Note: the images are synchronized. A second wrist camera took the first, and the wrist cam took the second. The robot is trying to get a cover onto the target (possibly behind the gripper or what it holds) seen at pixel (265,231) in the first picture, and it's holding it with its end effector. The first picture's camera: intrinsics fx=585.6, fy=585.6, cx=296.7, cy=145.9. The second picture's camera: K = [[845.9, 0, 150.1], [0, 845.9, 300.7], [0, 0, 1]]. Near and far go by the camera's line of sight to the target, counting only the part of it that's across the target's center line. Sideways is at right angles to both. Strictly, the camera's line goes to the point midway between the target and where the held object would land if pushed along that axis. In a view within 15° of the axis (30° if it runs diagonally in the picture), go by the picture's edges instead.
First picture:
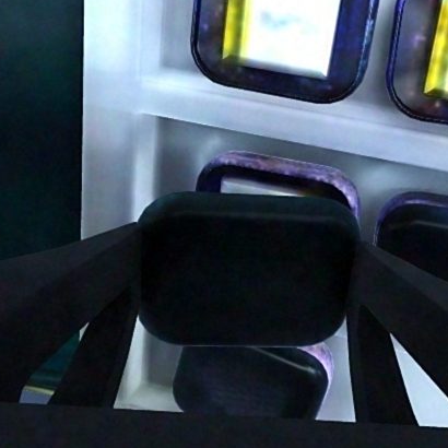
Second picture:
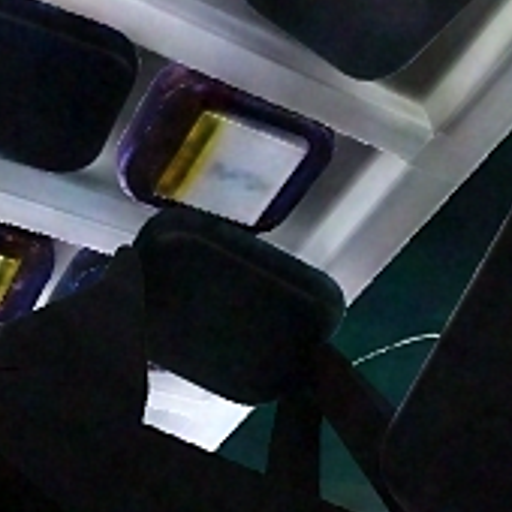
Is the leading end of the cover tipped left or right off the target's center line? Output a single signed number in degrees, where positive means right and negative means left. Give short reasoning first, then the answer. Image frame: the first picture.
Leading end at [247, 272]
10 mm back along its center line: [248, 303]
If it were straight, that would be at [233, 296]
The difference has a component of 16.6 px right
At about 5.09 px/mm, that's 16.6 / 5.09 = 3.3 mm
Its tail end leans asin(3.3 / 10) = 19° that way, so its leading end points left
Answer: -19

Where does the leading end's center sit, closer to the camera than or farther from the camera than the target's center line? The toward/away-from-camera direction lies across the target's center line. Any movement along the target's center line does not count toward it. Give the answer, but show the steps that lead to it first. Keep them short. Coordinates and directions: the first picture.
The first picture: leading end at [247, 272], target at [265, 231]
The second picture: leading end at [219, 311], target at [230, 173]
Let g be the gap along the axis, d the offset away from the first picture's camera, and s the offset to the right in the first picture
s ≈ 1.2 mm
In the first picture it looks 9.4 mm out along the axis: 0.48 g + 0.88 d - 0.01 s = 9.4
In the second picture it looks 27.2 mm out along the axis: 0.64 g - 0.35 d - 0.69 s = 27.2
Solving: g = 38.2 mm, d = -10.2 mm
Answer: Closer
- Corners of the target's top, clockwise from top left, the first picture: [220, 177], [323, 197], [310, 283], [212, 262]
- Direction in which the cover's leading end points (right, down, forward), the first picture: [-0.10, -0.42, 0.90]
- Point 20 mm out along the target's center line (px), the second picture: [245, 229]
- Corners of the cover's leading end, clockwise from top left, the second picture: [163, 188], [366, 292], [267, 416], [83, 328]
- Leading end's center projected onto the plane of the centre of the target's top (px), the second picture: [194, 194]
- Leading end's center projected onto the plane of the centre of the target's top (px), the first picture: [286, 205]

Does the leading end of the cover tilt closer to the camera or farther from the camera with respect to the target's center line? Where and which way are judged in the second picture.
Farther

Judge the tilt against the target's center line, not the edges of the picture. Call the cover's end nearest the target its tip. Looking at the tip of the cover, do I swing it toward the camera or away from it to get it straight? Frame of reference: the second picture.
Toward

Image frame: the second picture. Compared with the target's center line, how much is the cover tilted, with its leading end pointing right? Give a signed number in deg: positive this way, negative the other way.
9

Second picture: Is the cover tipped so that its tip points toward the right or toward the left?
Its tip points toward the right.
